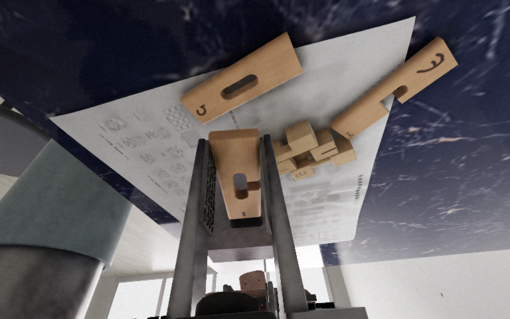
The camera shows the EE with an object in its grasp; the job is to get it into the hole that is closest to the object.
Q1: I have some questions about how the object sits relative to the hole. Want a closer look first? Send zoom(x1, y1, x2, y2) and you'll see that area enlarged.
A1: zoom(180, 130, 320, 270)
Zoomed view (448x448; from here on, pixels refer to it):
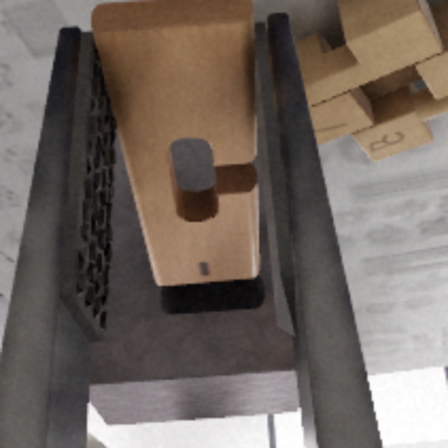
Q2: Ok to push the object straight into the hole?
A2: Not yet. Tilt the object's back end 2° left and 3° toward the camera, pivoting on its leading end. Then push it straight in.
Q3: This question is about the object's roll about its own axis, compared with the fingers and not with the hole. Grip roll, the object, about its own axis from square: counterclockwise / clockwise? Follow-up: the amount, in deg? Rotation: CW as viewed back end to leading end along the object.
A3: Counterclockwise, 1°
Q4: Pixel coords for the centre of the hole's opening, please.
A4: (212, 293)
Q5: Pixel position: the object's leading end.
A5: (206, 268)
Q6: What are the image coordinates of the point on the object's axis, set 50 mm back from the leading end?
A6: (191, 153)
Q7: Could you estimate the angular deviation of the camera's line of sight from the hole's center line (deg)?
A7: 25°
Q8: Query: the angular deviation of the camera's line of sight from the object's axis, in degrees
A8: 30°
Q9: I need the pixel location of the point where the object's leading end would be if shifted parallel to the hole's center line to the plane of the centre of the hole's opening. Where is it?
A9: (212, 294)
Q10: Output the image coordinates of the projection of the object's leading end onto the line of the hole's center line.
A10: (207, 267)
